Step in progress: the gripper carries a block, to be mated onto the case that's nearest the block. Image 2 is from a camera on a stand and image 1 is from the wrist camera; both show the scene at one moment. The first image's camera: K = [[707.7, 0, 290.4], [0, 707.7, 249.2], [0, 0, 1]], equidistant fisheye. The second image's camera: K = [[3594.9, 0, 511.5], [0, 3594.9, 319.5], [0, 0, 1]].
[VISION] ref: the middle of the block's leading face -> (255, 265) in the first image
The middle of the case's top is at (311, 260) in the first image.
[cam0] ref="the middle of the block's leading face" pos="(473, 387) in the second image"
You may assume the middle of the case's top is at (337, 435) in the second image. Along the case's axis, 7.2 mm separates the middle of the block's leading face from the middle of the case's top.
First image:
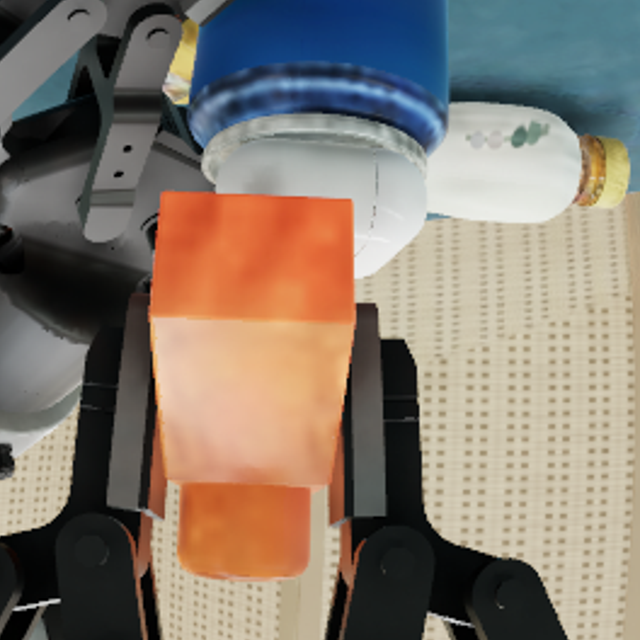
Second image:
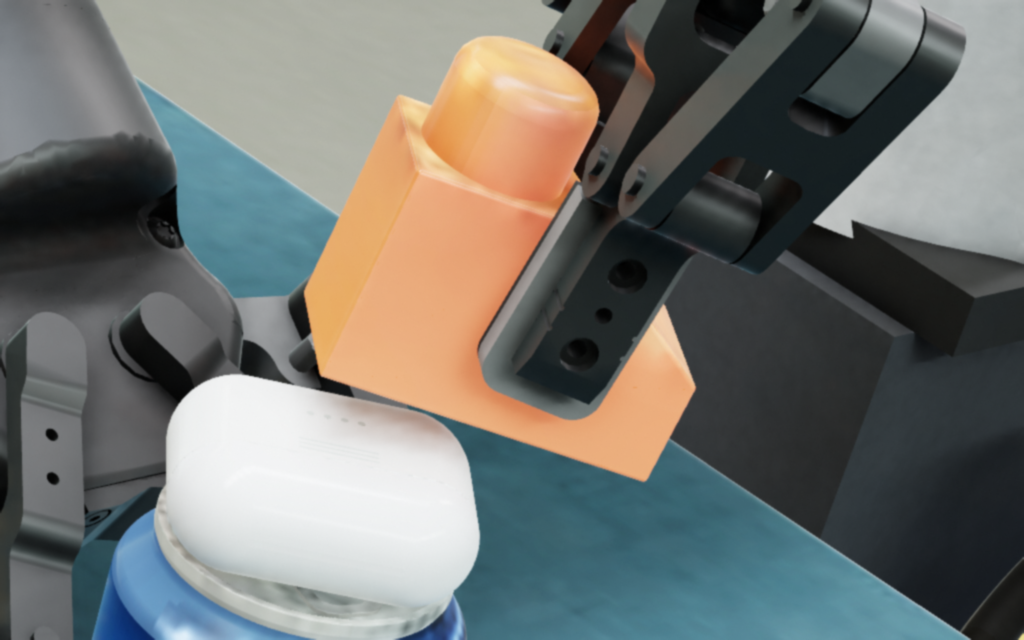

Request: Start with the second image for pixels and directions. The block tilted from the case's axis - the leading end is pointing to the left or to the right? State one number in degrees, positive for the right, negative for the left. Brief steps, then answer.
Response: Leading end at (473, 387)
30 mm back along its center line: (546, 243)
If it were straight, that would be at (521, 235)
The difference has a component of 26.2 px to the right
At about 5.92 px/mm, that's 26.2 / 5.92 = 4.4 mm
Its back end leans asin(4.4 / 30) = 8° that way, so its leading end points to the left
Answer: -8

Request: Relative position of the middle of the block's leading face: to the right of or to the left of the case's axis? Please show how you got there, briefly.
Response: Leading end at (473, 387), case at (337, 435)
Gap along the axis ≈ 7.2 mm
Pushed straight on, it lands at (461, 423)
Its miss has a component of 115.1 px to the right
Scale that way ≈ 5.86 px/mm
Offset = 115.1 / 5.86 = 19.6 mm
Answer: Right

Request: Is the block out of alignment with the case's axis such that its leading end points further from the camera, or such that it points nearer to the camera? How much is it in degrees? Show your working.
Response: If it were straight, the block would be seen about 64° from end-on
It's seen about 66° from end-on
Its back end leans 66 - 64 = 2° further from the camera, so its leading end points nearer to the camera
Answer: 2° nearer

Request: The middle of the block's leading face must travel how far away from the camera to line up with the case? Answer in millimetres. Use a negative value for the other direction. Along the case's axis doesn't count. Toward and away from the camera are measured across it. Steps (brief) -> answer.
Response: The second image: leading end at (473, 387), case at (337, 435)
The first image: leading end at (255, 265), case at (311, 260)
Let g be the gap along the axis, d the offset away from the second image's camera, and s the offset to the right in the second image
s ≈ 19.6 mm
In the second image it looks 14.5 mm out along the axis: 0.89 g + 0.46 d - 0.01 s = 14.5
In the first image it looks -10.6 mm across the axis (right is positive): -0.95 d + 0.33 s = -10.6
Solving: g = 7.2 mm, d = 18.0 mm
Answer: -18.0

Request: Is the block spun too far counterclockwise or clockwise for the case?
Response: Counterclockwise

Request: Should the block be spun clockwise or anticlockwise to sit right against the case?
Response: clockwise

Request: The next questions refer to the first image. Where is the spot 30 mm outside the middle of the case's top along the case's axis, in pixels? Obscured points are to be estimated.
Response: (306, 393)

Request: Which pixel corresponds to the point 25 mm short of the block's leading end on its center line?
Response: (250, 395)

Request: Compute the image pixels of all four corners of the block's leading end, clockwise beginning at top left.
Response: (161, 189), (354, 197), (317, 315), (191, 310)

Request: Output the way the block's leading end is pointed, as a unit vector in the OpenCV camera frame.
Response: [0.02, -0.92, 0.38]

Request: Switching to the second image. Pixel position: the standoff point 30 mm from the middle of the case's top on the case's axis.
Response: (384, 280)

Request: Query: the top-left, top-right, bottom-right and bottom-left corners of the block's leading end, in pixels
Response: (302, 292), (617, 398), (646, 484), (318, 376)

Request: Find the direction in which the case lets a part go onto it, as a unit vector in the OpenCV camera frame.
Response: [-0.28, 0.87, 0.42]

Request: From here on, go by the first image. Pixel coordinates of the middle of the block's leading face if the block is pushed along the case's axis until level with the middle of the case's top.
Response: (257, 229)

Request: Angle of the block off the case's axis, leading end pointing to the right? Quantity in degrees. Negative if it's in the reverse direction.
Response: -1

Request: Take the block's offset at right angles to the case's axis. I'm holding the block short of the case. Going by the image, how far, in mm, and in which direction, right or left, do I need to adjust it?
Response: 11.5 mm, right

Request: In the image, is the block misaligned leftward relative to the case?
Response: Yes
